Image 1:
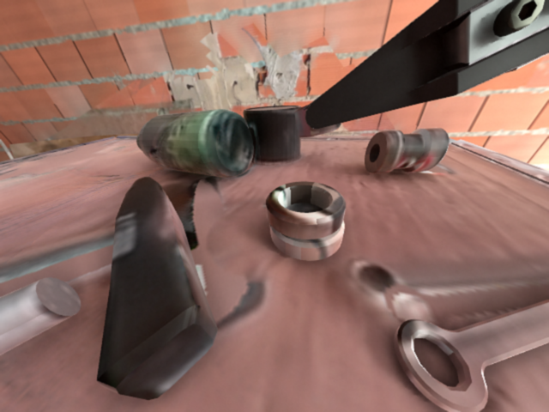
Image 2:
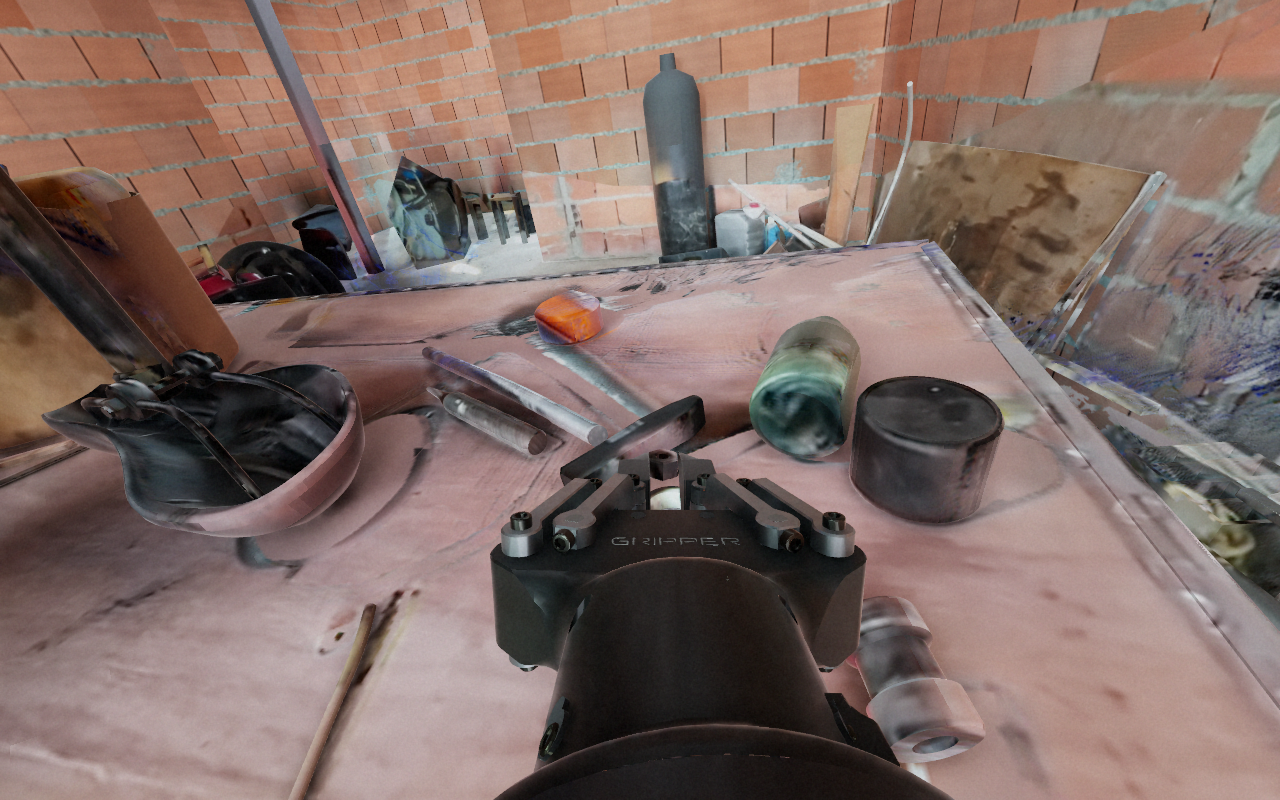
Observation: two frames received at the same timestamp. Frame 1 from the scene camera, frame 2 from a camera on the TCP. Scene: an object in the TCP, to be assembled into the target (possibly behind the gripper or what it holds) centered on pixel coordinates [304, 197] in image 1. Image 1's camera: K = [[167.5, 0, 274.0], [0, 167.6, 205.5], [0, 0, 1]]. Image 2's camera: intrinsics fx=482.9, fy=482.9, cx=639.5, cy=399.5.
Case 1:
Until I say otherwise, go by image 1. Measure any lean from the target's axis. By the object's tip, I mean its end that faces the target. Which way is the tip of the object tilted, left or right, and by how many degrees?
Right, 12.3 degrees
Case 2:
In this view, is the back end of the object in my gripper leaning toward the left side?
Yes
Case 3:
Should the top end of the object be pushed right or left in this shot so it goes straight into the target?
Right.
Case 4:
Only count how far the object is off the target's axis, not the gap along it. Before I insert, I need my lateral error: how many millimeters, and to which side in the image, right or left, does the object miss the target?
4.6 mm, right
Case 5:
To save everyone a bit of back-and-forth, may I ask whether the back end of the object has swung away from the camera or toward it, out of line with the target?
Away
